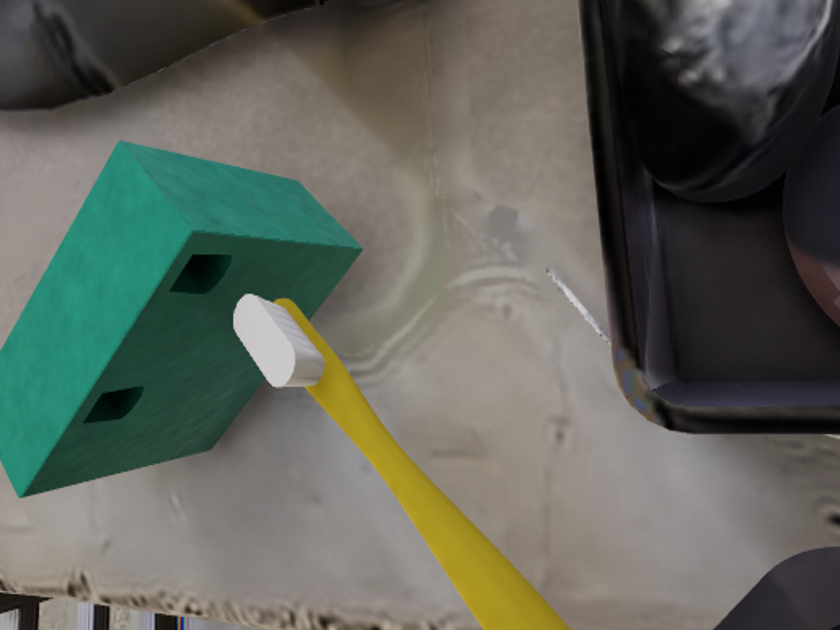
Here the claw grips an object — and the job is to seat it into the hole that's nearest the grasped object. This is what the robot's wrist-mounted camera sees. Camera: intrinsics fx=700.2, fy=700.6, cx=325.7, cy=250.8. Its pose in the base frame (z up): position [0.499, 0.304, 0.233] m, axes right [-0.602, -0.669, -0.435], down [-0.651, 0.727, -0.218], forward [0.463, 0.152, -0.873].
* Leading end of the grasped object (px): (258, 306)
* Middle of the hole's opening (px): (203, 274)
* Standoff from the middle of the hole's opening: 17 mm
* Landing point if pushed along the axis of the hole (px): (221, 261)
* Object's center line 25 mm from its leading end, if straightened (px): (316, 378)
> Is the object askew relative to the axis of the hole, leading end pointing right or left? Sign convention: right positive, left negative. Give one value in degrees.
2
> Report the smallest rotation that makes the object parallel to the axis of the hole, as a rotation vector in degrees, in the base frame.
[0, -18, -4]
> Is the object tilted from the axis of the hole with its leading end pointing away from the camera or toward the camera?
Away
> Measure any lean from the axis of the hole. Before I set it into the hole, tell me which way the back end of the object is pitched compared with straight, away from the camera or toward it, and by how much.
Toward the camera by 19°
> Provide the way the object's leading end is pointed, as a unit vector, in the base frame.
[0.95, 0.07, -0.31]
